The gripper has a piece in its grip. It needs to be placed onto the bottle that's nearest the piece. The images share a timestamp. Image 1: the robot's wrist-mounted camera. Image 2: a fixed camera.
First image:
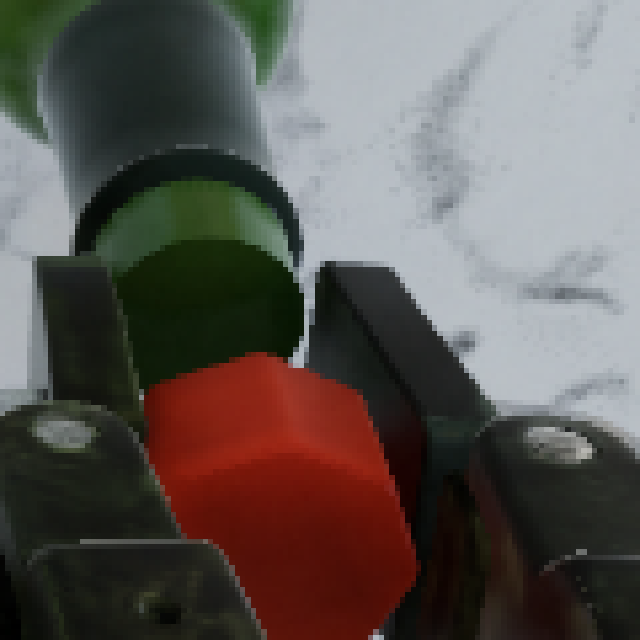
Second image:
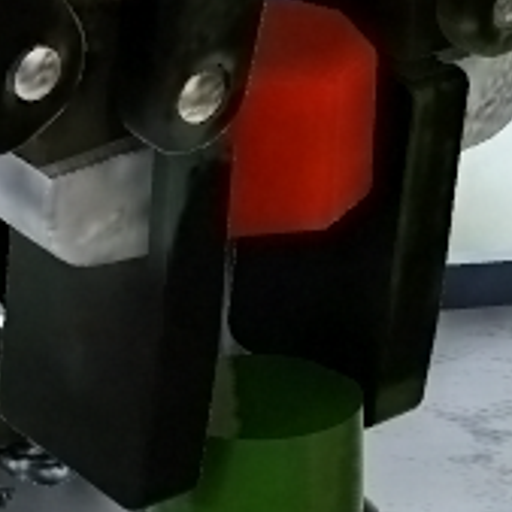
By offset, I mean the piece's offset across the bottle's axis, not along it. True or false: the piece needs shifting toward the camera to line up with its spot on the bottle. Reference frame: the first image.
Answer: True
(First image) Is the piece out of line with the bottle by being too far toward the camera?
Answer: No
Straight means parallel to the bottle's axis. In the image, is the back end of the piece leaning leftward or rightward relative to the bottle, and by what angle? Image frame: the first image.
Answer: Rightward, 2°
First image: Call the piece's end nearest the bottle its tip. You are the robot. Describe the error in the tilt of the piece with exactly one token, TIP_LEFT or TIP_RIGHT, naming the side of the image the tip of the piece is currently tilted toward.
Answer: TIP_LEFT
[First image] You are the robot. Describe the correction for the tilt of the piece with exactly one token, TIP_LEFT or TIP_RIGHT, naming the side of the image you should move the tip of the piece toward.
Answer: TIP_RIGHT
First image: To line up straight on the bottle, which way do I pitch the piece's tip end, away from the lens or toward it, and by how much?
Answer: Toward the lens, 5°
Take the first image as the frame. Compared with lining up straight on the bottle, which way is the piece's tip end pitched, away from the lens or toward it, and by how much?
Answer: Away from the lens, 5°
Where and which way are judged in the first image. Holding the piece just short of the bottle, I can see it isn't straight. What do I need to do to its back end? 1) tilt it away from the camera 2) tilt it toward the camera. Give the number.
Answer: 1
